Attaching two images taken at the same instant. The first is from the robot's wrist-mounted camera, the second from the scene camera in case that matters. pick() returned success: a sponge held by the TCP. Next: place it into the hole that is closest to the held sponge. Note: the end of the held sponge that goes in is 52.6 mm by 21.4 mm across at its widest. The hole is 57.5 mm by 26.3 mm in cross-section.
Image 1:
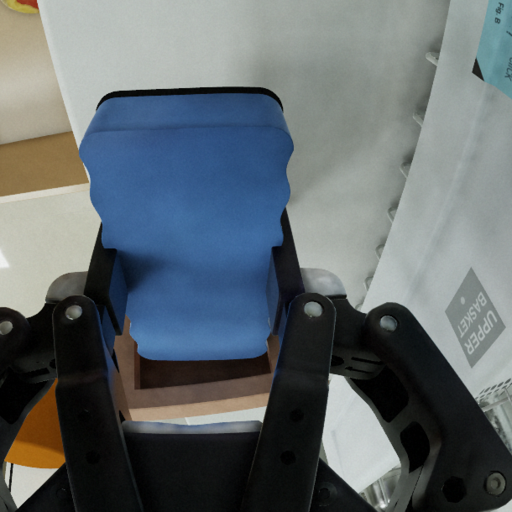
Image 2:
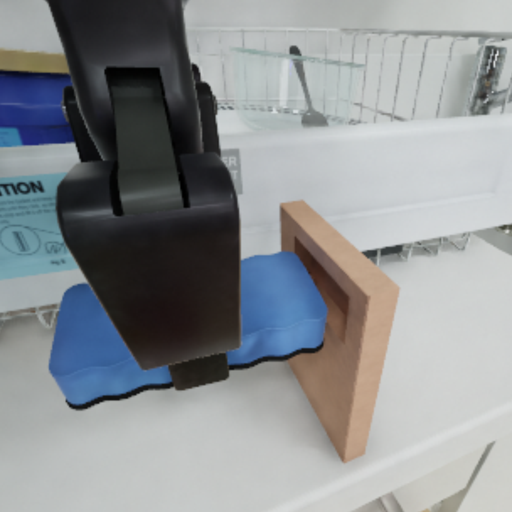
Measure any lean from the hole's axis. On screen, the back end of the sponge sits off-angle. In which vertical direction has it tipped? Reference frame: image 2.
Up
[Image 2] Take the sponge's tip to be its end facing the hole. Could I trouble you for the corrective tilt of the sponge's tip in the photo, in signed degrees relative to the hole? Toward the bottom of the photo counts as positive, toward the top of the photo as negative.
-2.8°
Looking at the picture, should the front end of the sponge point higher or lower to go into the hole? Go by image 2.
higher
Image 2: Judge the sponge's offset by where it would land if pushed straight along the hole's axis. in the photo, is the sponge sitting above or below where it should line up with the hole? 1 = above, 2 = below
2
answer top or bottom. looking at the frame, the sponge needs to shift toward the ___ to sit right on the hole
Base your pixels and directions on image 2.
top
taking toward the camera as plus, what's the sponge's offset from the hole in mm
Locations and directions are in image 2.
-5.9 mm
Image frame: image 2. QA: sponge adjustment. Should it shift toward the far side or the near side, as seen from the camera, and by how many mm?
Near side, 5.9 mm
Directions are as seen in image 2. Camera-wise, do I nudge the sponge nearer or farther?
nearer
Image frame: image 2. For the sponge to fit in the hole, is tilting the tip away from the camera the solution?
Yes
